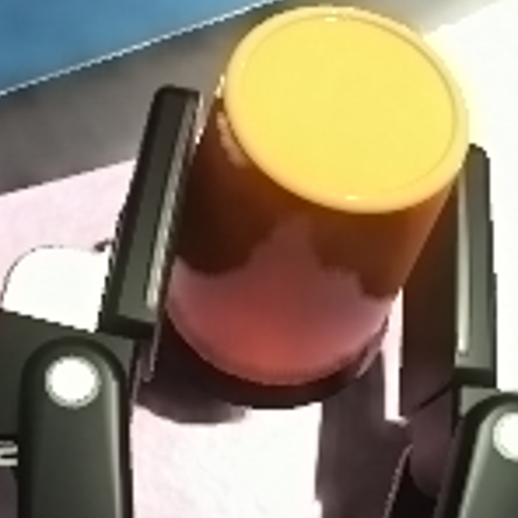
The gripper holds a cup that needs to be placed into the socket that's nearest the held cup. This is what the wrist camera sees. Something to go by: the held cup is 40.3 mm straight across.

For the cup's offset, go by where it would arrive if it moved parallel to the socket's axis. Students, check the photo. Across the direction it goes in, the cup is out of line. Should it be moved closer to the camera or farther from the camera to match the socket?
Closer

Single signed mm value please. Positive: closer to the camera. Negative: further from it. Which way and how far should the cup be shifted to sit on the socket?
2.4
